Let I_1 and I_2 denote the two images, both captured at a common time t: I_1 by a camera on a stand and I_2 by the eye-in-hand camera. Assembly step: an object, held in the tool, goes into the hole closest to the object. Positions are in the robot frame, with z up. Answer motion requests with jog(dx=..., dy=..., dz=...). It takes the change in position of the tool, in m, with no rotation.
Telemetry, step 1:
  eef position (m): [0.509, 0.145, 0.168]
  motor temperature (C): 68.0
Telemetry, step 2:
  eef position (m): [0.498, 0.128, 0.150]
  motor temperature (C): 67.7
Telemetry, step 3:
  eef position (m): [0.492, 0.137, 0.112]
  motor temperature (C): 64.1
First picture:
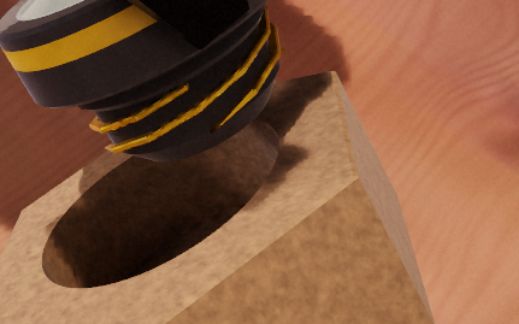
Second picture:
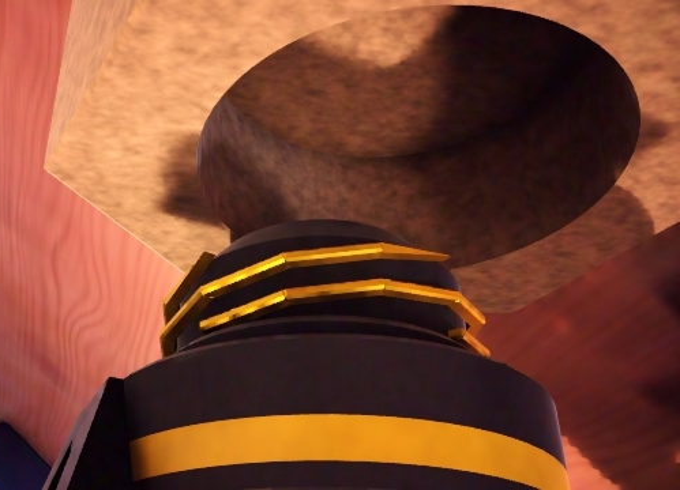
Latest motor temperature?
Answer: 64.1 C
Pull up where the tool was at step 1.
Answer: [0.509, 0.145, 0.168]
